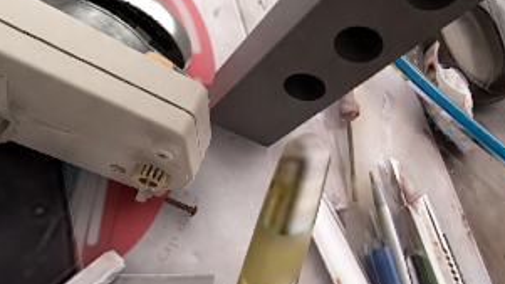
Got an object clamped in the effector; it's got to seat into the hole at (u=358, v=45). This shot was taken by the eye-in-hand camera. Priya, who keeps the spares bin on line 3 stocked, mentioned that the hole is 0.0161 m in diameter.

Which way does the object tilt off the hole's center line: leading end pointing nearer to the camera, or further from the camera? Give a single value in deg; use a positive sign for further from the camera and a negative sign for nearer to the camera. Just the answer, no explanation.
-1

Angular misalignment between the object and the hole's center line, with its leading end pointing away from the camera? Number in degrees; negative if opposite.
-1

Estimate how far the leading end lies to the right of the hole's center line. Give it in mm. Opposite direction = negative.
-11.4

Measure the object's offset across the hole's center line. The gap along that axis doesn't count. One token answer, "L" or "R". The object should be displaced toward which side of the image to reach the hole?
R

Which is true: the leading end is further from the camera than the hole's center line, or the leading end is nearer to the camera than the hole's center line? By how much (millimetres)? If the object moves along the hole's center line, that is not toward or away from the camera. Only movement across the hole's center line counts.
further, 2.8 mm
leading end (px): [312, 138]
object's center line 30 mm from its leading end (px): [282, 236]
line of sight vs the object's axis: 61°
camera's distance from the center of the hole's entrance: 13.3 cm
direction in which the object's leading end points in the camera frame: [0.22, -0.87, 0.44]
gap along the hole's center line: 34.8 mm
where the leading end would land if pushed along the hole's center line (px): [323, 48]
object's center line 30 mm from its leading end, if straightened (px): [300, 238]
